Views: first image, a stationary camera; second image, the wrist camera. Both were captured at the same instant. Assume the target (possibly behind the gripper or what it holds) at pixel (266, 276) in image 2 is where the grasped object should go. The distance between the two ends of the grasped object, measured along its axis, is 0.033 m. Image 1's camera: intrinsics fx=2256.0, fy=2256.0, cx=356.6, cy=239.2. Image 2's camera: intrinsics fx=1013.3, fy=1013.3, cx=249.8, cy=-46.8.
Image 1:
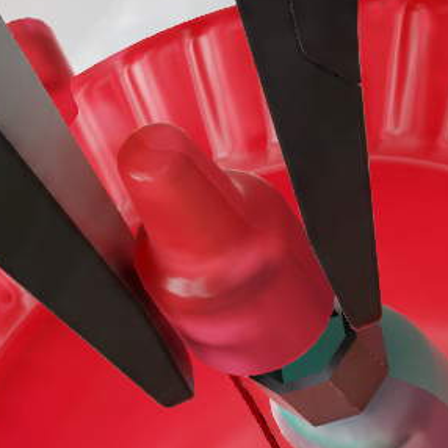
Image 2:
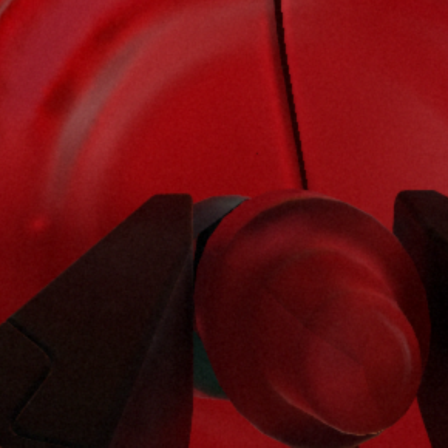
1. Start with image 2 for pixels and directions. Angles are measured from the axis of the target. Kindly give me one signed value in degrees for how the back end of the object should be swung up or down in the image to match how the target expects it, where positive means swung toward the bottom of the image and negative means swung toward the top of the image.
-12°
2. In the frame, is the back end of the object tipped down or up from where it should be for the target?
down
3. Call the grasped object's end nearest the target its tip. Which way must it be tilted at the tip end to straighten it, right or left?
left
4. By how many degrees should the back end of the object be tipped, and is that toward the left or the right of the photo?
5°, toward the right.
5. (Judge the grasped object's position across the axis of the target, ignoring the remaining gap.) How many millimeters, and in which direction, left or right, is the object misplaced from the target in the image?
2.0 mm, right
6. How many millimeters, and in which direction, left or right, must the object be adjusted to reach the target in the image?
2.0 mm, left
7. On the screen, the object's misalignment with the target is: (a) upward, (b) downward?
(b) downward
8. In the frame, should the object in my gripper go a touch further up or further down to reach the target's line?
up
